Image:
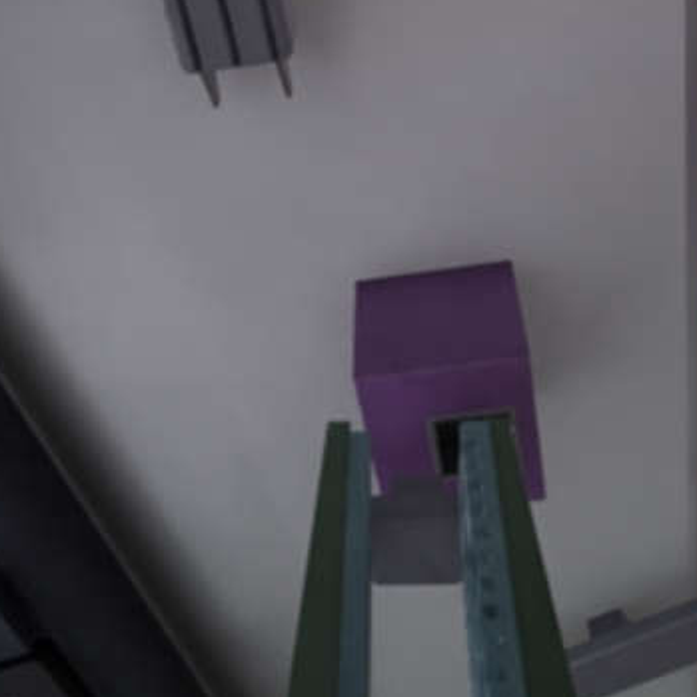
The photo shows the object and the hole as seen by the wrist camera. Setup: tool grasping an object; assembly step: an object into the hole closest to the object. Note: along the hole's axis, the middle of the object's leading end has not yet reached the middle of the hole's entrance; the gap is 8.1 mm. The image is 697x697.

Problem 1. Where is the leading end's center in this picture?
(416, 494)
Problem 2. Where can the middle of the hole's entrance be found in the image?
(475, 444)
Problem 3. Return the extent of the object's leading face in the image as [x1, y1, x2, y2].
[389, 474, 443, 513]
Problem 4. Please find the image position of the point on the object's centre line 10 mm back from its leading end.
(418, 545)
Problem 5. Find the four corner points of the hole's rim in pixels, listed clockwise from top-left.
(431, 422), (510, 411), (517, 467), (441, 477)
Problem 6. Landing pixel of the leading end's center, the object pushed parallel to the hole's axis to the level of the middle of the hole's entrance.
(414, 455)
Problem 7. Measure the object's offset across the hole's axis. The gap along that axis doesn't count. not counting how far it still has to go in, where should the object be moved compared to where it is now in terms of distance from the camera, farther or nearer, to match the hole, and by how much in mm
nearer, 1.5 mm
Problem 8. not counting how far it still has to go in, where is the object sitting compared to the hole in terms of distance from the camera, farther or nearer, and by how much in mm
farther, 1.5 mm
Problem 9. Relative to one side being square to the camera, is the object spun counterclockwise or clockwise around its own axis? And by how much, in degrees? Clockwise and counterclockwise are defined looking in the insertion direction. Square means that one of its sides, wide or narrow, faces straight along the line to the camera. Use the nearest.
2° clockwise
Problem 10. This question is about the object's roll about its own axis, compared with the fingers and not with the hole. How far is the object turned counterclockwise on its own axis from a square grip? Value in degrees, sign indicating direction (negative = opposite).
0
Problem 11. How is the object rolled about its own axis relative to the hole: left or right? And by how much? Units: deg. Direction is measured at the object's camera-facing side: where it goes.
9° right
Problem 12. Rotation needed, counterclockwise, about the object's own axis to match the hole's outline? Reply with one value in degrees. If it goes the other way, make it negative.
9
